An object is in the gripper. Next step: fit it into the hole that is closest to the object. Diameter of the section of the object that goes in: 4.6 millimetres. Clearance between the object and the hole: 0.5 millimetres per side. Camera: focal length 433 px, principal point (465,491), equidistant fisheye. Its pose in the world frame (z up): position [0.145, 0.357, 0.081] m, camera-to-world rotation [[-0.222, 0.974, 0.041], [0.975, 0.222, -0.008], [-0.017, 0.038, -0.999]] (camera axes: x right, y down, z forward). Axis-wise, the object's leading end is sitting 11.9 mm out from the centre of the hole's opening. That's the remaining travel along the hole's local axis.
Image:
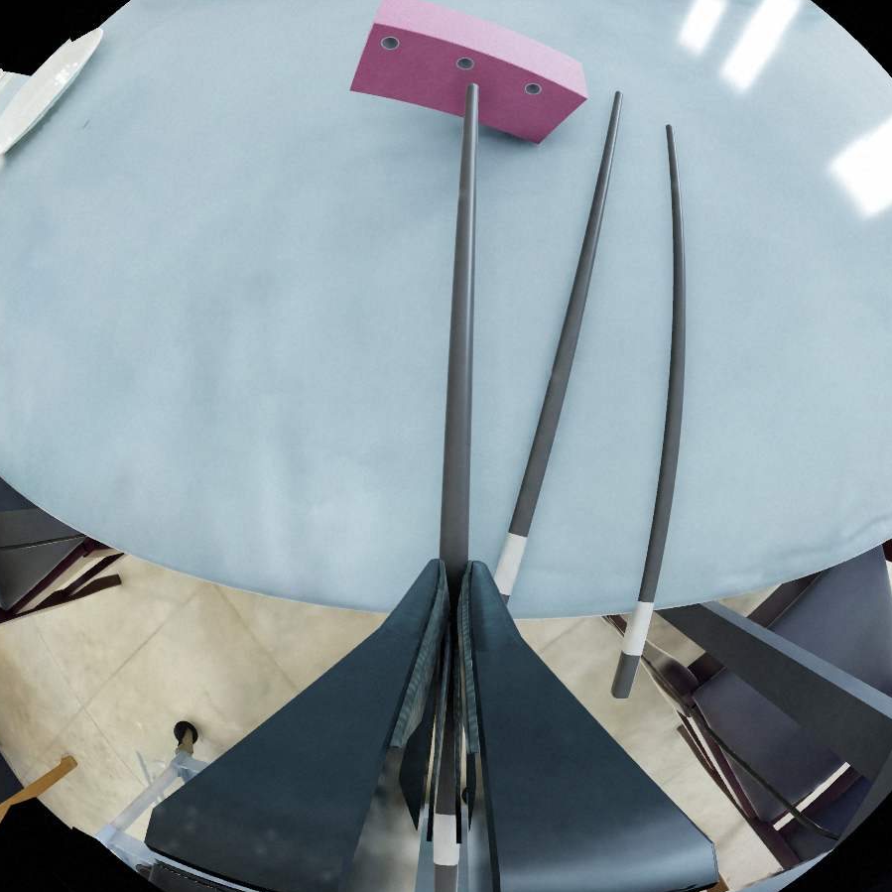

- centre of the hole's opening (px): (465,63)
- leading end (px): (472,86)
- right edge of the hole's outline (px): (472,64)
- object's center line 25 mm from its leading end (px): (470,124)
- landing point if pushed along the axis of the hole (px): (473,69)
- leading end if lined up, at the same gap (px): (464,80)
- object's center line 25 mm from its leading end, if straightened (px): (470,128)
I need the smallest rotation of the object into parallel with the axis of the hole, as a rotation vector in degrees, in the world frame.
[-1, 4, 0]
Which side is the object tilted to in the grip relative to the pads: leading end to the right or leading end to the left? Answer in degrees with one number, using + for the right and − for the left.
0.1
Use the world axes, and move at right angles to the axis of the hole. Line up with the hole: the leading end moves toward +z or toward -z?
+z
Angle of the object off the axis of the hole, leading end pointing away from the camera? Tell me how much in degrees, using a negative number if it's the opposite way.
4.2
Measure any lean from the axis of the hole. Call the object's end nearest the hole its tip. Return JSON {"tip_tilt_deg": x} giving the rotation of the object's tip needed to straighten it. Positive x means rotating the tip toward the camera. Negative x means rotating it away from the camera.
{"tip_tilt_deg": 4.2}
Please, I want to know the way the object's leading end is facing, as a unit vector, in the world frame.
[-0.98, -0.19, -0.07]
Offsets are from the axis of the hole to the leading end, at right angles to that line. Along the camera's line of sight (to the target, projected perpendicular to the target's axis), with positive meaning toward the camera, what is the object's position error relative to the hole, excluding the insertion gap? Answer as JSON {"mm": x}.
{"mm": -2.6}
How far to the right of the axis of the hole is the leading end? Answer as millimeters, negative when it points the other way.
3.0
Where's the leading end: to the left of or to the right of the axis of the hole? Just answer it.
right
